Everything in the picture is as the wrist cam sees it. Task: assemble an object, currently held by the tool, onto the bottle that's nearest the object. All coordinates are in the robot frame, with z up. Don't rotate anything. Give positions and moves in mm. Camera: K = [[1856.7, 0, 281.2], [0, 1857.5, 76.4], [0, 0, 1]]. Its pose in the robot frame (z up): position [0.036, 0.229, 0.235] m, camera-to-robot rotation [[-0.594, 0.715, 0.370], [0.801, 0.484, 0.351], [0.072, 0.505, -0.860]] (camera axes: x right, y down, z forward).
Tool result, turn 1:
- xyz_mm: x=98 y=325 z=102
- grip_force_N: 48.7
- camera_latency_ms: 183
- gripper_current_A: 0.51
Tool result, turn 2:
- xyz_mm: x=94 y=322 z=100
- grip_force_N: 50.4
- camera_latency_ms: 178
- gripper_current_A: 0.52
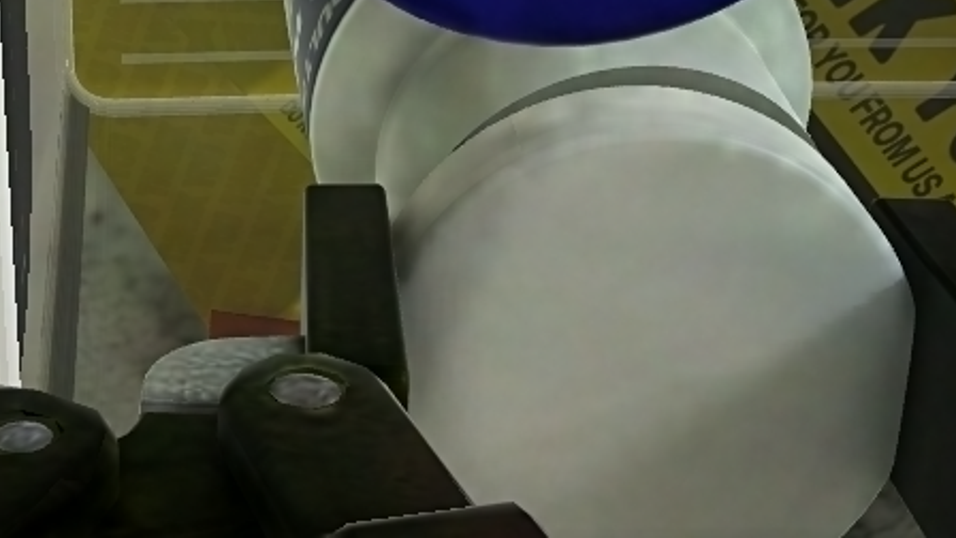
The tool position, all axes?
x=94 y=322 z=100
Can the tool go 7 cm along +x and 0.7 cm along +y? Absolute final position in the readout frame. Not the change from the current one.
x=164 y=329 z=100
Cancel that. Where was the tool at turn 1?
x=98 y=325 z=102
